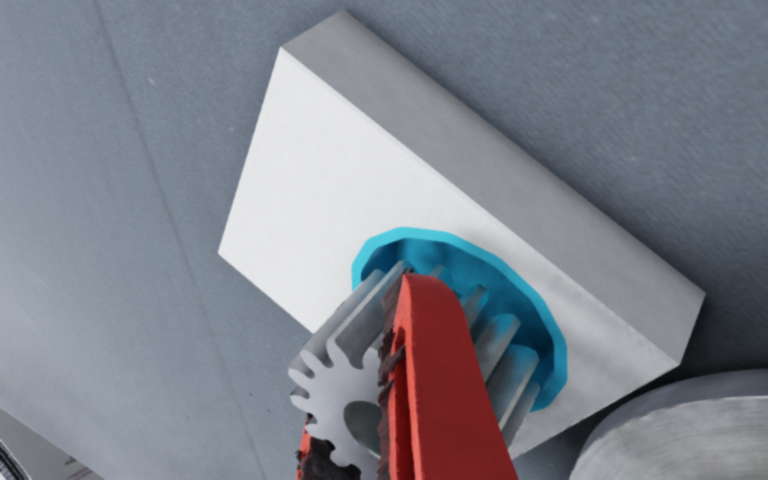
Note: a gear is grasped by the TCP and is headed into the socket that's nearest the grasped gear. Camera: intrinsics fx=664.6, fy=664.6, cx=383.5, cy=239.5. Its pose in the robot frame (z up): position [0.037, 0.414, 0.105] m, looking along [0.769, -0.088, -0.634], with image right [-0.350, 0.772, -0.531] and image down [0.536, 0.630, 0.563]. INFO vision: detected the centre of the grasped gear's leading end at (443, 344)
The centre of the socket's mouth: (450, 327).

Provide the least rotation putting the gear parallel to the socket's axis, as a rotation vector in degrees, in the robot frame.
[0, 3, 0]
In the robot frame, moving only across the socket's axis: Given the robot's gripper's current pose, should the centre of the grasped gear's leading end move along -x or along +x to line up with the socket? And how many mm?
-x, 1.9 mm
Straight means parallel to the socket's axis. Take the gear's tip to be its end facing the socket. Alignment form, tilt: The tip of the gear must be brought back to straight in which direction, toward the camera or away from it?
The tip must be brought back 3.2° toward the camera.
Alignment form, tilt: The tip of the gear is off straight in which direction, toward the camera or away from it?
The tip is off straight by 3.2° away from the camera.
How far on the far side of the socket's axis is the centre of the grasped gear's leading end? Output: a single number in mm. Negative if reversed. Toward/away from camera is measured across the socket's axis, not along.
1.9
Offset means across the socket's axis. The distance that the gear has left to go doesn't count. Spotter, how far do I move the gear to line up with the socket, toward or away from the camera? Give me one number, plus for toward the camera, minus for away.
+1.9 mm
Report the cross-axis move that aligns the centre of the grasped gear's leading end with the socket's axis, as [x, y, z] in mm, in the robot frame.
[-1.9, -0.9, 0.0]
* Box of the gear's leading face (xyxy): [358, 260, 540, 420]
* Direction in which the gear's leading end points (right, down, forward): [0.51, -0.53, 0.68]
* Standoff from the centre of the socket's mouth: 3.2 mm
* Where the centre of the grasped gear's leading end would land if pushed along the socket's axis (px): (450, 334)
